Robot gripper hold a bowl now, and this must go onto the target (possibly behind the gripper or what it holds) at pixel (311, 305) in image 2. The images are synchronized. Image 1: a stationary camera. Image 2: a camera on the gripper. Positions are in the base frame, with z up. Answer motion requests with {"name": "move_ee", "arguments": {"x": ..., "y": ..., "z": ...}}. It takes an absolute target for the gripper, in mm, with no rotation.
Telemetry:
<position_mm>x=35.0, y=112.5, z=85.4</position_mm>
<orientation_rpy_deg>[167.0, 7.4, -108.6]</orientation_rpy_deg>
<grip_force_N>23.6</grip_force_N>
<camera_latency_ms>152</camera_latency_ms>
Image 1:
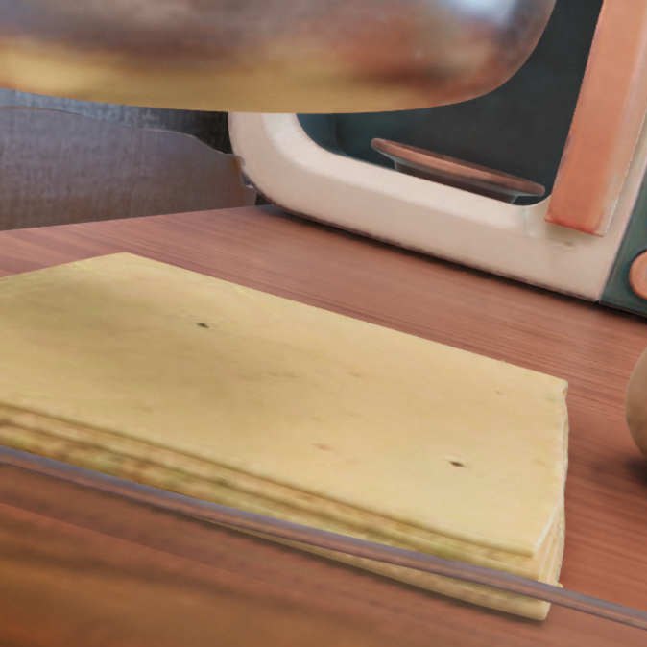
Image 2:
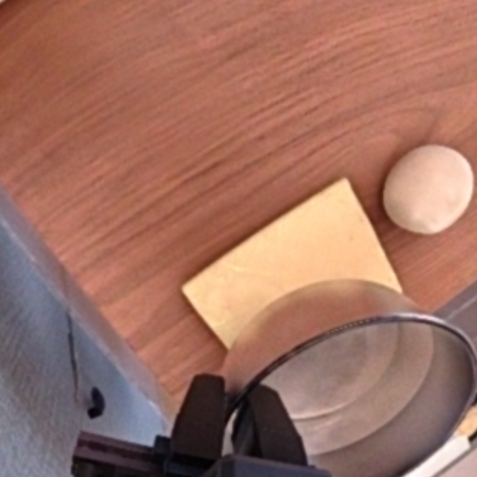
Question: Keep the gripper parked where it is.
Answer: {"name": "move_ee", "arguments": {"x": 35.0, "y": 112.5, "z": 85.4}}

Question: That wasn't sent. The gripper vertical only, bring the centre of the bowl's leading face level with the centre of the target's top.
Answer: {"name": "move_ee", "arguments": {"x": 35.0, "y": 112.5, "z": 41.7}}
